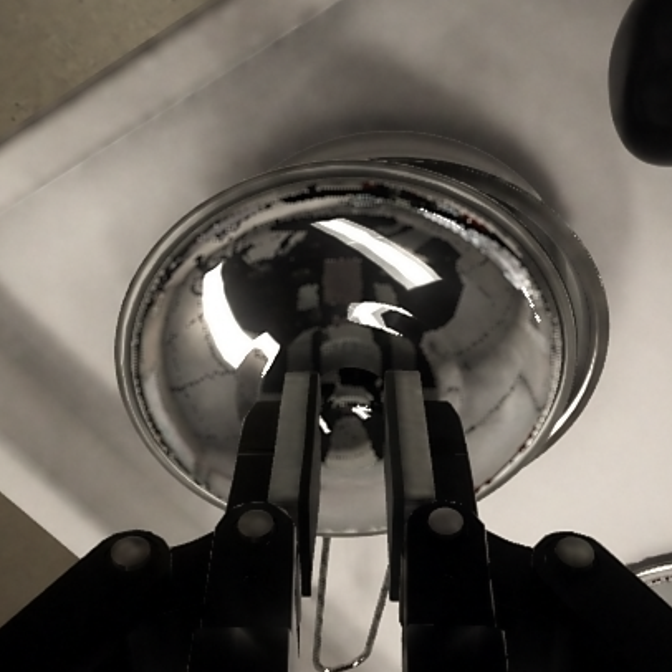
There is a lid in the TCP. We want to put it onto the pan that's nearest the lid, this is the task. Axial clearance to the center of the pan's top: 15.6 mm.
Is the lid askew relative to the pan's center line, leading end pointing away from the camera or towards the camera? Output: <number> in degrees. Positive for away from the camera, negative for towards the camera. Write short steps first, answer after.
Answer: If it were straight, the lid would be seen about 39° from end-on
It's seen about 37° from end-on
Its rear end leans 39 - 37 = 2° towards the camera, so its leading end points away from the camera
So: 2
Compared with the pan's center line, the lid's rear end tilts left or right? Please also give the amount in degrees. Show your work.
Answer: Leading end at (348, 362)
20 mm back along its center line: (350, 427)
If it were straight, that would be at (349, 430)
The difference has a component of 1.0 px right
At about 5.26 px/mm, that's 1.0 / 5.26 = 0.2 mm
Its rear end leans asin(0.2 / 20) = 1° that way, so its leading end points left
So: 1° right
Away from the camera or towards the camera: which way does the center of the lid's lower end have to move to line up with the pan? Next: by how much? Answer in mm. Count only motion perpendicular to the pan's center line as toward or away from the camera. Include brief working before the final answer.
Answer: Leading end at (348, 362), pan at (392, 350)
Gap along the axis ≈ 15.6 mm
Pushed straight on, it lands at (347, 316)
Its miss has a component of 36.3 px towards the camera
Scale that way ≈ 3.58 px/mm
Offset = 36.3 / 3.58 = 10.1 mm
So: 10.1 mm away
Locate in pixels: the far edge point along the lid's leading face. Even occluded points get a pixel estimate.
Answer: (358, 531)
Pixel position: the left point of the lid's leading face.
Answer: (118, 374)
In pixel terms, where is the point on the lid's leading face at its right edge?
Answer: (576, 349)
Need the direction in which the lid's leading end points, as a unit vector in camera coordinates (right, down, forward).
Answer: [-0.04, -0.44, 0.90]
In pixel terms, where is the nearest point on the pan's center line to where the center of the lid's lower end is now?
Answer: (395, 397)
